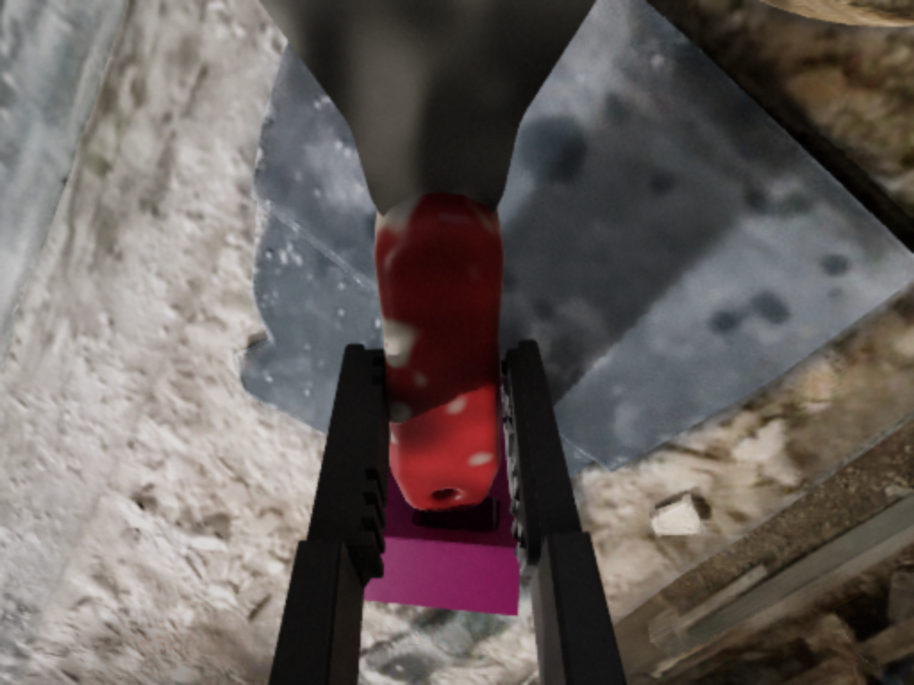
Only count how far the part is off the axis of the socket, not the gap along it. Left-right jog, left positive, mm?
-2.9 mm
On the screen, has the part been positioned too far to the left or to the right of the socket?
It has been positioned too far to the left.
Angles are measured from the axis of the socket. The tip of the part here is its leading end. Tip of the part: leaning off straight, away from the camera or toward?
Away
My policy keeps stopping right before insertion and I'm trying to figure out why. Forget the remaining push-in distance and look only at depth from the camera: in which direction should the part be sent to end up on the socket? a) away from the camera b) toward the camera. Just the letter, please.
b
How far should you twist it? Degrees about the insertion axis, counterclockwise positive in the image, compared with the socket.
-11
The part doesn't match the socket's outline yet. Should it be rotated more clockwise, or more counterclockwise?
It should be rotated more clockwise.
